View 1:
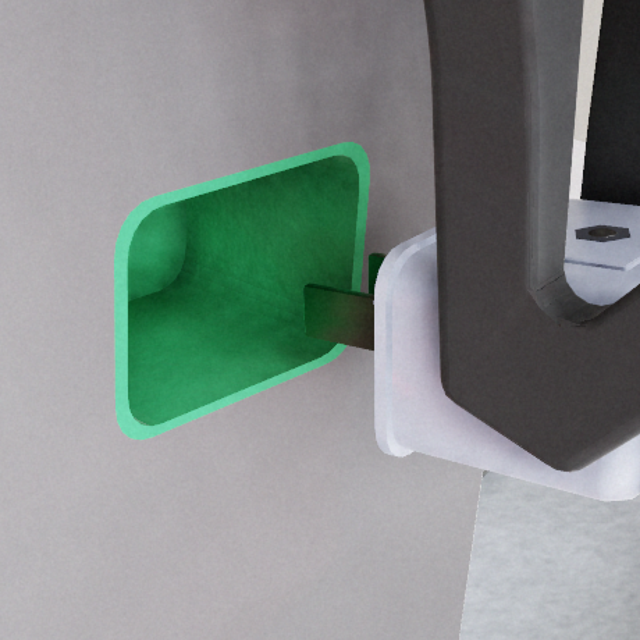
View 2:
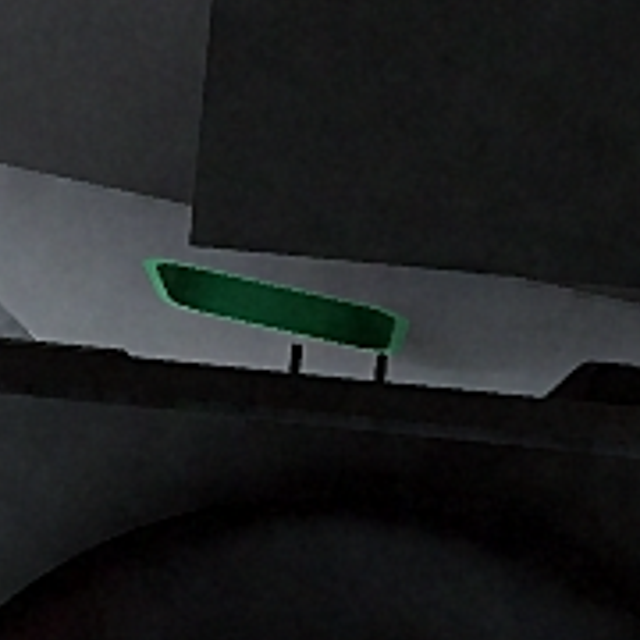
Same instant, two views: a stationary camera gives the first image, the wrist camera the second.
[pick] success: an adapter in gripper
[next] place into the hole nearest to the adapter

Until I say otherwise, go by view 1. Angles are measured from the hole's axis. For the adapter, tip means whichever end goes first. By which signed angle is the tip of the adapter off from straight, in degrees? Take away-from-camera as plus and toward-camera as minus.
-3°
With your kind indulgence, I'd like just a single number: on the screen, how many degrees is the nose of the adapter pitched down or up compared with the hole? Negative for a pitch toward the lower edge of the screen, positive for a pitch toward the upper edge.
-8°
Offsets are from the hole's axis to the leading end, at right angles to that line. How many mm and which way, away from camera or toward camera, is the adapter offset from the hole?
10.7 mm away from the camera.
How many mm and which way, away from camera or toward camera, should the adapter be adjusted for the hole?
10.7 mm toward the camera.
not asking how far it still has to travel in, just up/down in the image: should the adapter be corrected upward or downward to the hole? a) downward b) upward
a
